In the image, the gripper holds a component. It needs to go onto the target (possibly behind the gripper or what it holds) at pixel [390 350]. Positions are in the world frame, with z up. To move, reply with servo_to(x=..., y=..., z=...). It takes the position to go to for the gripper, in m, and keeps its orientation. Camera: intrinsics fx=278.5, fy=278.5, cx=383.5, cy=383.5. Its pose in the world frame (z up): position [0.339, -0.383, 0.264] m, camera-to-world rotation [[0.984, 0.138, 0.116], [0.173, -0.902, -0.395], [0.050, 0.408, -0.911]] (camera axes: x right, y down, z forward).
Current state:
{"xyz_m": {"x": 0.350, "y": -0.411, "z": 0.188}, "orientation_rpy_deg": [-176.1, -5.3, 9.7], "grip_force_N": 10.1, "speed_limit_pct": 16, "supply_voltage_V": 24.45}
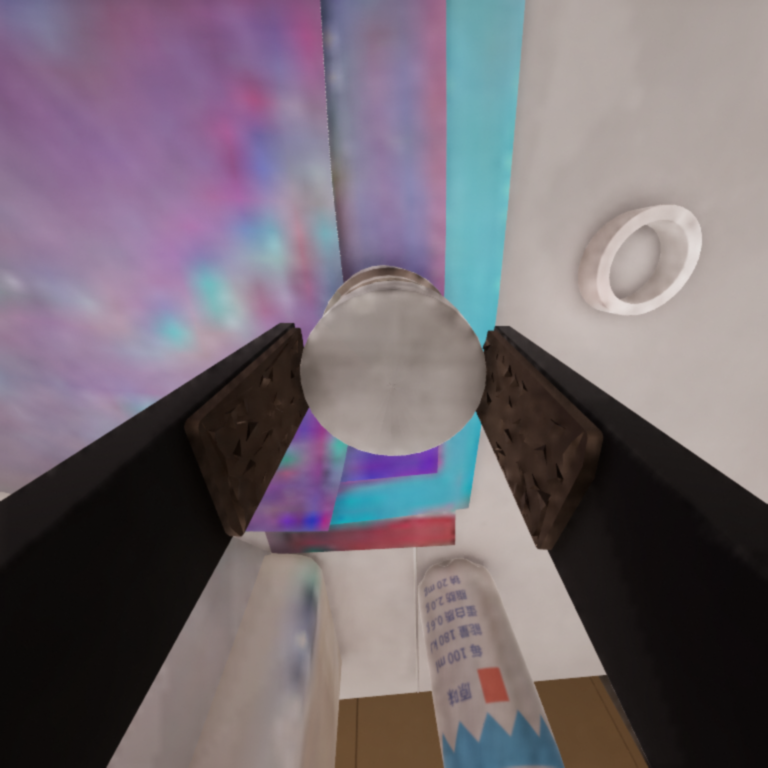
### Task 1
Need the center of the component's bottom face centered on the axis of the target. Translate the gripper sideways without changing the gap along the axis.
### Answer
servo_to(x=0.349, y=-0.409, z=0.188)
